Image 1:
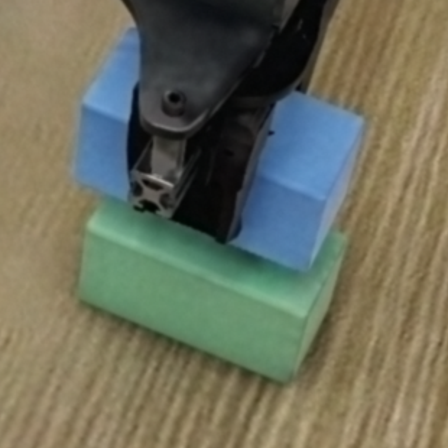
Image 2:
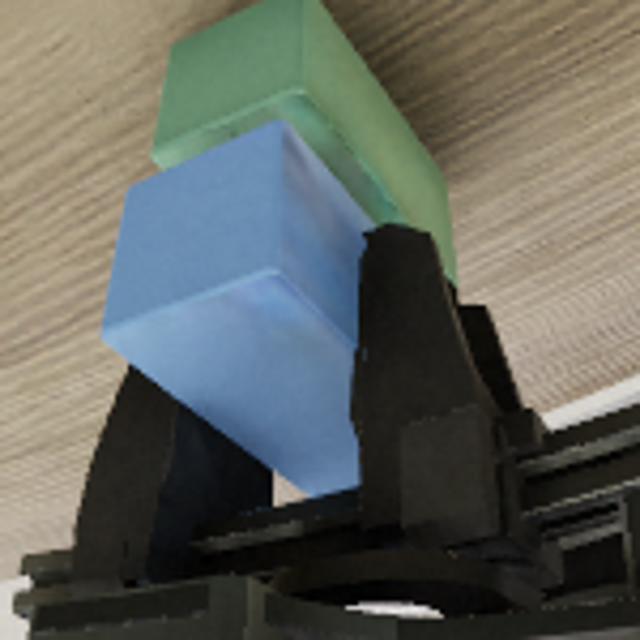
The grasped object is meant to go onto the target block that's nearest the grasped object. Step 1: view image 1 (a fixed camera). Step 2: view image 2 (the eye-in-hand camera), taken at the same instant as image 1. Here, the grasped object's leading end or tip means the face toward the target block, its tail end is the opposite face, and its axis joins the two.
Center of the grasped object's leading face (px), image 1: [210, 188]
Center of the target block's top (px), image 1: [216, 228]
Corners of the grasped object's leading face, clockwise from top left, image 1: [118, 104], [347, 195], [305, 276], [70, 182]
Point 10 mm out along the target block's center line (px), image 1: [222, 201]
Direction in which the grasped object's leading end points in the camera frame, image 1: [-0.14, 0.57, 0.81]
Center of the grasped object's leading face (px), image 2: [309, 265]
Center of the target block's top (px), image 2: [314, 231]
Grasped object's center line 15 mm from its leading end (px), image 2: [308, 342]
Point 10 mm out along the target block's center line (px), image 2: [314, 277]
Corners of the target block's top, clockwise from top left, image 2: [141, 159], [292, 85], [465, 291], [331, 341]
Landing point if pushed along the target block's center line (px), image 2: [310, 215]
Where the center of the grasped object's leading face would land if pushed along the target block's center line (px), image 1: [204, 218]
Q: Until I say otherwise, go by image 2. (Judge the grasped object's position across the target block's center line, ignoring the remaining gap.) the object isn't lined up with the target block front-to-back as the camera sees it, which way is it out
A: forward, toward the camera
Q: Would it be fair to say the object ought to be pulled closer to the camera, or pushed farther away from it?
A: pushed
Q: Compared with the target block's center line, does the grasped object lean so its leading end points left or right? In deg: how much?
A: 0°
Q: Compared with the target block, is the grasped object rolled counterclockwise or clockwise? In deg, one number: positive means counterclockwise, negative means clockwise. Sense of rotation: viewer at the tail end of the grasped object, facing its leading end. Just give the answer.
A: -1
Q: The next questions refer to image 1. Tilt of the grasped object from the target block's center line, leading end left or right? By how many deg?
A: 0°
